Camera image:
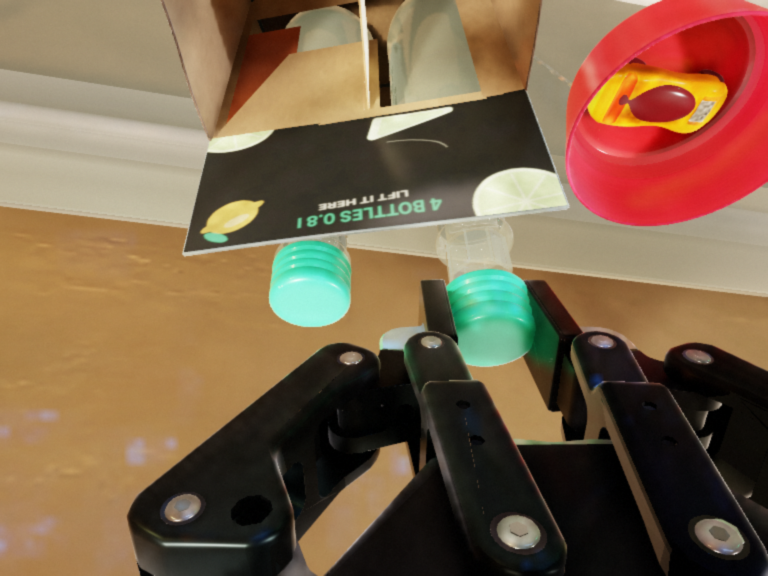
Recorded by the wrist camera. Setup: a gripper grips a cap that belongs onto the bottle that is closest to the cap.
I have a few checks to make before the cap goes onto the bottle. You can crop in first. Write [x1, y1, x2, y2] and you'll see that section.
[410, 190, 580, 360]
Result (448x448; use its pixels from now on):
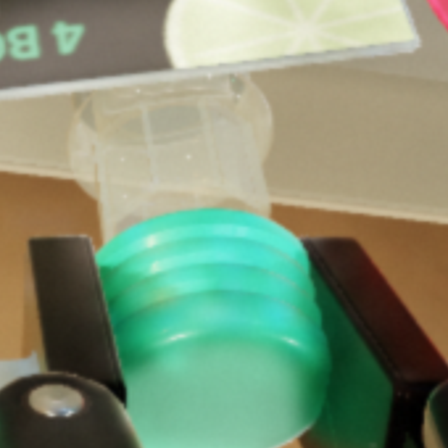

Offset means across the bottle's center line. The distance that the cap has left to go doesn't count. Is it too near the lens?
Yes

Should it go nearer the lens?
No
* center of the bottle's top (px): (186, 236)
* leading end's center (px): (193, 281)
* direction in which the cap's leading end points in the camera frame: [-0.01, -0.76, 0.65]
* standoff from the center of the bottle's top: 0.0096 m
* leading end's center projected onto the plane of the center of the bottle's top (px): (181, 217)
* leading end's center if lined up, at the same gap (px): (198, 299)
